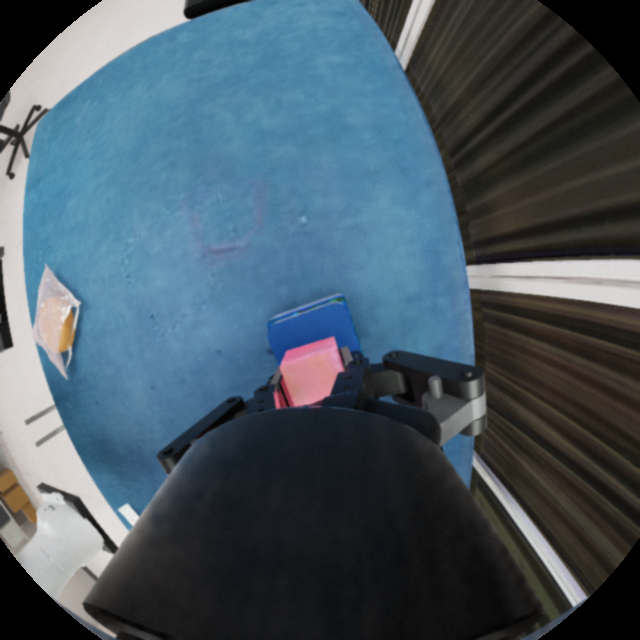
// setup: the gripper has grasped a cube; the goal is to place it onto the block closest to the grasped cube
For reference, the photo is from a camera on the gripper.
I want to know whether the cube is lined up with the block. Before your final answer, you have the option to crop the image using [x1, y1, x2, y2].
[200, 280, 410, 490]
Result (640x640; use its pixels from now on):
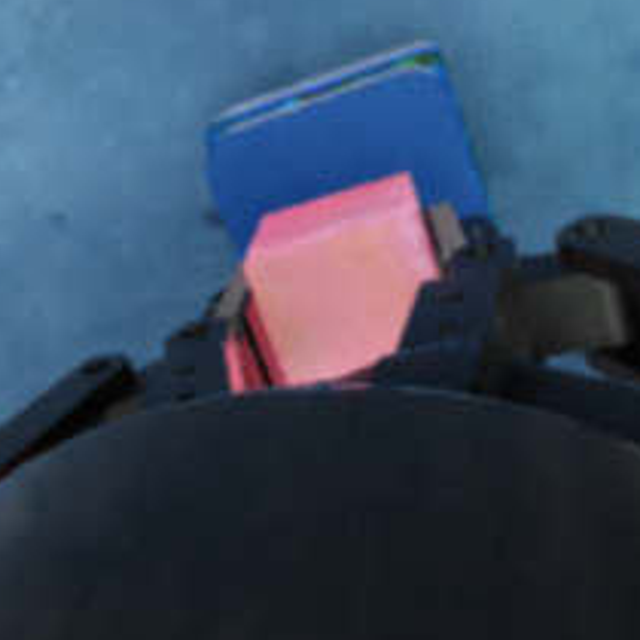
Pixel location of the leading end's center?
(357, 263)
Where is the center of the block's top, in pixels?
(358, 224)
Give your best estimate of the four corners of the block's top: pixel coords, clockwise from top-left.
(192, 145), (439, 58), (518, 296), (284, 371)
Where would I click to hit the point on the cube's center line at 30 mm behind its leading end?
(356, 310)
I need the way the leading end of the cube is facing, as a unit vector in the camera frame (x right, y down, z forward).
[0.00, -0.15, 0.99]
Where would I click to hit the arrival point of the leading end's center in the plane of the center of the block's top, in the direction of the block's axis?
(358, 259)
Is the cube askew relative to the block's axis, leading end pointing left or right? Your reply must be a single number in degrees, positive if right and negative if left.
-1
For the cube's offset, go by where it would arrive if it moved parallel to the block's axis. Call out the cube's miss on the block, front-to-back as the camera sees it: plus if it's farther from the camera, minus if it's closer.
+8.8 mm
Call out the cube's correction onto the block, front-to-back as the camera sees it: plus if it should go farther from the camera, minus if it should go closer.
-8.8 mm
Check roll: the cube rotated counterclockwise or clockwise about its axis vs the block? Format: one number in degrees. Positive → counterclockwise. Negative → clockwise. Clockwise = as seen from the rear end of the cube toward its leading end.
-2
